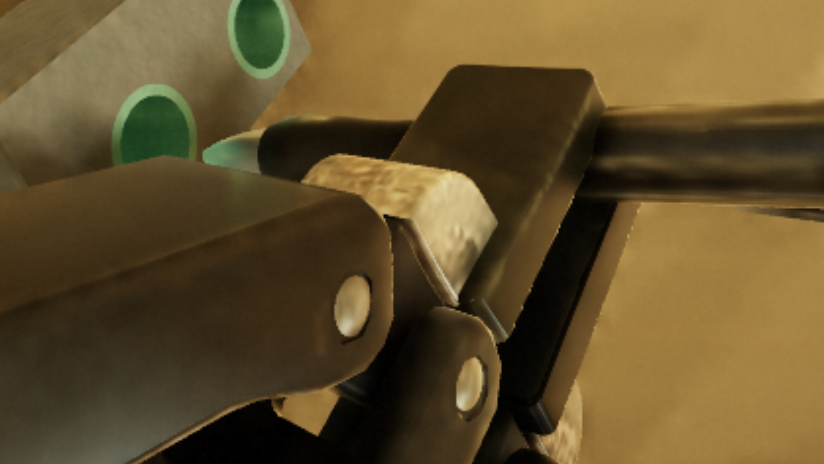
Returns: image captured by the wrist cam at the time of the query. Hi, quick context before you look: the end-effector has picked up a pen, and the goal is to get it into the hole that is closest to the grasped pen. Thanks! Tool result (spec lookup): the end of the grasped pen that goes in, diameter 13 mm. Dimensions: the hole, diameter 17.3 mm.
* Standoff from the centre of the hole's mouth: 5.8 mm
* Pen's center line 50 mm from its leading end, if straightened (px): (456, 159)
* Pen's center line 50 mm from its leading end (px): (456, 154)
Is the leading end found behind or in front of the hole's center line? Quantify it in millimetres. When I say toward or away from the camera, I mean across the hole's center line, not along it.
Behind, 7.1 mm
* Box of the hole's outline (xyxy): [120, 95, 189, 192]
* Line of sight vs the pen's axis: 47 deg
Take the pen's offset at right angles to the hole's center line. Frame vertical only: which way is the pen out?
Toward the bottom
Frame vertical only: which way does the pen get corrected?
Toward the top
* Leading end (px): (206, 156)
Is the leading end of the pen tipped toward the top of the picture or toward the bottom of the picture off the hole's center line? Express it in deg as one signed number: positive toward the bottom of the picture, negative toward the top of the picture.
+1
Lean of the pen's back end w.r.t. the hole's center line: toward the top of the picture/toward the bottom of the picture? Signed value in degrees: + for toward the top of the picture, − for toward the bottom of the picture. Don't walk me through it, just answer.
+1
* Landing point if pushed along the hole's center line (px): (183, 155)
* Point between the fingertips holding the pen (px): (547, 123)
